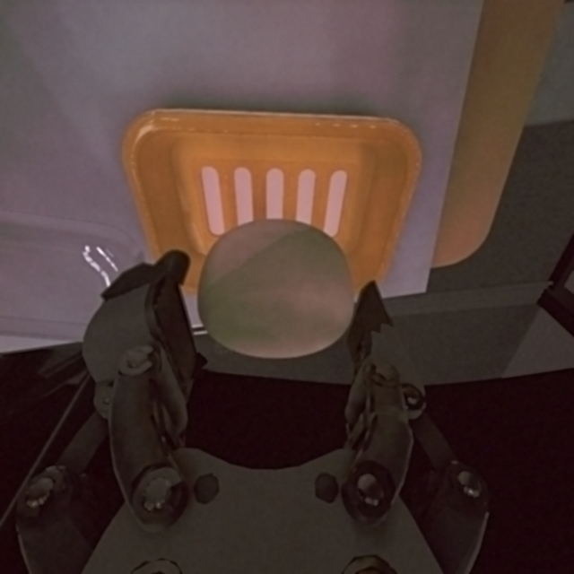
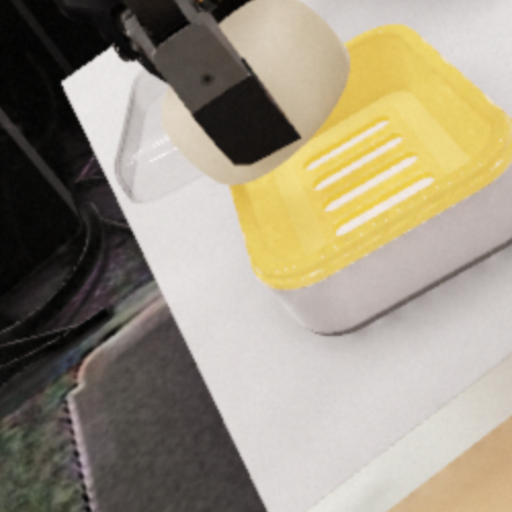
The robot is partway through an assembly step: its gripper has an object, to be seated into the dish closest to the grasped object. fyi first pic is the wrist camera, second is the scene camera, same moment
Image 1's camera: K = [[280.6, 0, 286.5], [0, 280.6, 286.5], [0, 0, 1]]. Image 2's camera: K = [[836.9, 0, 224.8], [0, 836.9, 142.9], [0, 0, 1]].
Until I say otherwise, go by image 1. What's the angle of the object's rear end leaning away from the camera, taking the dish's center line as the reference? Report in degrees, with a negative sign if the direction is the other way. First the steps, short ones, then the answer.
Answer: Leading end at (277, 270)
30 mm back along its center line: (275, 324)
If it were straight, that would be at (277, 314)
The difference has a component of 11.4 px away from the camera
At about 1.72 px/mm, that's 11.4 / 1.72 = 6.6 mm
Its rear end leans asin(6.6 / 30) = 13° that way, so its leading end points toward the camera
Answer: 13
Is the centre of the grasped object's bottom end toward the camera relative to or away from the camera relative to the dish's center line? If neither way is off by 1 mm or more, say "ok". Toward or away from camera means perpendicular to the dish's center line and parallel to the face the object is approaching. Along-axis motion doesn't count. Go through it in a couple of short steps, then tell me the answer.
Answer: Image 1: leading end at (277, 270), dish at (274, 226)
Image 2: leading end at (282, 116), dish at (338, 128)
Let g be the gap along the axis, d the offset away from image 1's camera, and s the offset to the right in image 1
s ≈ 0.9 mm
In image 1 it looks 20.5 mm out along the axis: 0.45 g + 0.89 d - 0.01 s = 20.5
In image 2 it looks 13.8 mm out along the axis: 0.88 g - 0.01 d - 0.47 s = 13.8
Solving: g = 16.3 mm, d = 14.8 mm
Answer: away
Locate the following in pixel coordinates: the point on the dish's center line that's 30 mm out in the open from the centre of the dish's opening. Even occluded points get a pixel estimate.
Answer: (274, 260)
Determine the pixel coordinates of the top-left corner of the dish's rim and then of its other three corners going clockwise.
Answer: (123, 128), (420, 139), (374, 291), (170, 289)
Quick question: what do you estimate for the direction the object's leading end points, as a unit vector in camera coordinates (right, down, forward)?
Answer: [-0.01, -0.79, 0.62]
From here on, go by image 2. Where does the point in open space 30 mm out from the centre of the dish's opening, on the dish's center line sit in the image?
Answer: (298, 62)
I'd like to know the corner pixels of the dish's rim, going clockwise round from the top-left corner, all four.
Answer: (222, 121), (387, 21), (509, 137), (270, 275)
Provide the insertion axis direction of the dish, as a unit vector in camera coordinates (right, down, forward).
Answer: [0.51, 0.75, 0.42]
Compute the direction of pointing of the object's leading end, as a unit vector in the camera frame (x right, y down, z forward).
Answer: [0.69, 0.62, 0.37]
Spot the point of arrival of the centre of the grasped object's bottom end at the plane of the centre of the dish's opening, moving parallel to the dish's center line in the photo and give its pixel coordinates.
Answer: (304, 150)
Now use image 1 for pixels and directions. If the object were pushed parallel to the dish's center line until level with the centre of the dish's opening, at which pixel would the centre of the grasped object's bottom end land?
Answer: (276, 252)
